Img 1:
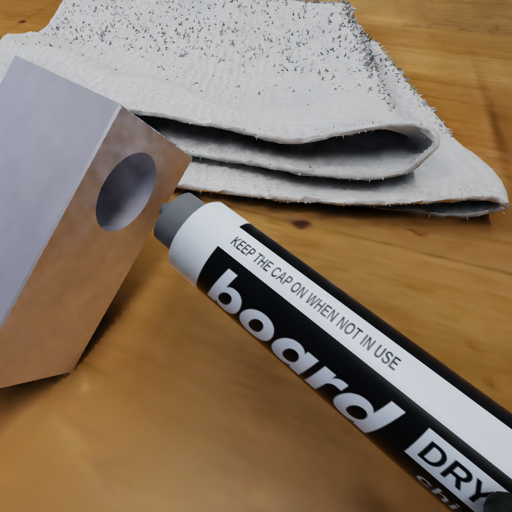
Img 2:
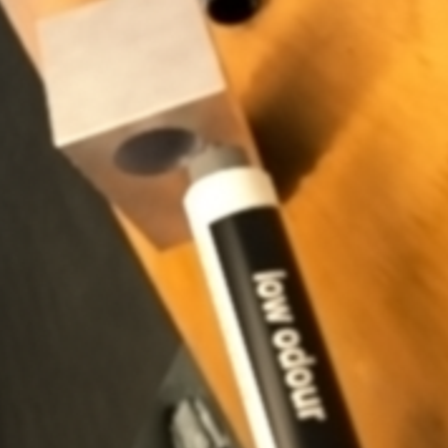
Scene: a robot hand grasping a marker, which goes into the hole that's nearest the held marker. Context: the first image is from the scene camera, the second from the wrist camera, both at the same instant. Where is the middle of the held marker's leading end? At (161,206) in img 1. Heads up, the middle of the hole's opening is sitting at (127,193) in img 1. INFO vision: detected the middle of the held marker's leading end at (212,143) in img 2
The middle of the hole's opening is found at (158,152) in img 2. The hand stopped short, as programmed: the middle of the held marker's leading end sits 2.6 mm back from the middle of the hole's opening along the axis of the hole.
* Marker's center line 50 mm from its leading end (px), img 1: (359,365)
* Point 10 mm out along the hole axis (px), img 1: (162,214)
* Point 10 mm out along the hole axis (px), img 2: (168,191)
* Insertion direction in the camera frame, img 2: [-0.32, -0.81, 0.48]
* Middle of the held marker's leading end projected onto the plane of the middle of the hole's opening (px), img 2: (209,133)
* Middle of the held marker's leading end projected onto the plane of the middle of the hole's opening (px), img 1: (153,201)
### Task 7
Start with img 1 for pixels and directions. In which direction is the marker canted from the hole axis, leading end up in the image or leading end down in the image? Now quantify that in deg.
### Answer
Up, 7°
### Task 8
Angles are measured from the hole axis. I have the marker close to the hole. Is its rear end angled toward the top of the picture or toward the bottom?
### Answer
Bottom
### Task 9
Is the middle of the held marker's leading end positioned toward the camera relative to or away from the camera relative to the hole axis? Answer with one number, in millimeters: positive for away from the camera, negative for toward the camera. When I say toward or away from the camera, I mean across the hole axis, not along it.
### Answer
11.9
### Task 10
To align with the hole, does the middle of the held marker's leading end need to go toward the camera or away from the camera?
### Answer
Toward
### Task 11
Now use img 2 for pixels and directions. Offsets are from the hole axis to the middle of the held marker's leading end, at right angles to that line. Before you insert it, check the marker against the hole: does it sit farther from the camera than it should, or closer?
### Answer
Closer
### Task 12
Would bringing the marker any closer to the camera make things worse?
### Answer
Yes
